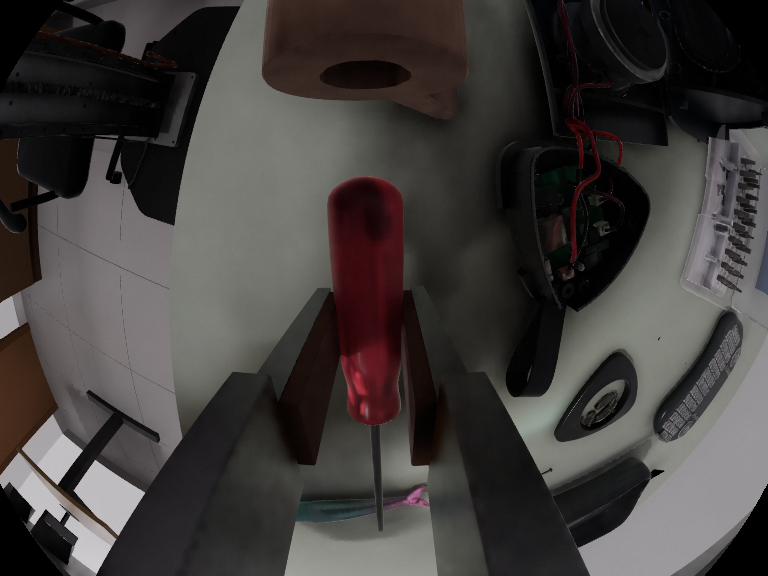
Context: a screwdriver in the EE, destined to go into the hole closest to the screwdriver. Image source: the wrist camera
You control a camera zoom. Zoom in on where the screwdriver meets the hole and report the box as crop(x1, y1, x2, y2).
crop(100, 0, 550, 450)
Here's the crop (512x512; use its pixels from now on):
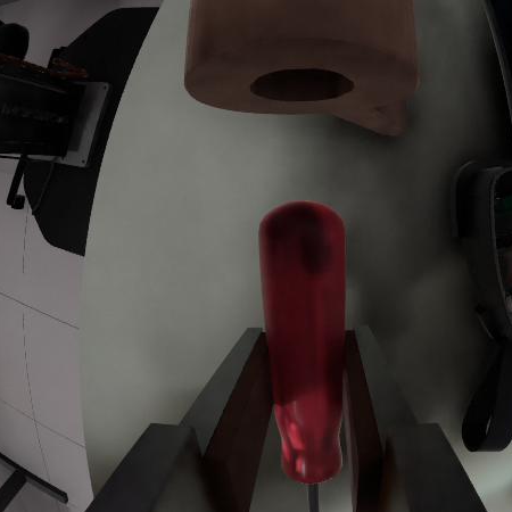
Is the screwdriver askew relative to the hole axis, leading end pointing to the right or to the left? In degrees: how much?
0°
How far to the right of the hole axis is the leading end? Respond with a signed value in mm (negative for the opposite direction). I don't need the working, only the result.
0
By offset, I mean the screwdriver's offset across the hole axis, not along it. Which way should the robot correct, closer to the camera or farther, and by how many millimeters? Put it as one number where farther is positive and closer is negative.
-2 mm
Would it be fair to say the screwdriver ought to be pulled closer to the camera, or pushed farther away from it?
pulled
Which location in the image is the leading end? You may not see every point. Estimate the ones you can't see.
(300, 200)
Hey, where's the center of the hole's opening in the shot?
(301, 87)
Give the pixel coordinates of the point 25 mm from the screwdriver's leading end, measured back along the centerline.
(304, 317)
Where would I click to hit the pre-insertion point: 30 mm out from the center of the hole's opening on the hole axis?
(303, 231)
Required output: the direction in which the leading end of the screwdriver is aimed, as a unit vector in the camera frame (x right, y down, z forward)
[-0.02, -0.94, -0.35]
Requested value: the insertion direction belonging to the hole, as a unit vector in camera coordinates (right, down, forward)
[-0.01, -0.93, -0.36]
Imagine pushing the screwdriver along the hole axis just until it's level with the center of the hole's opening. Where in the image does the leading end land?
(299, 90)
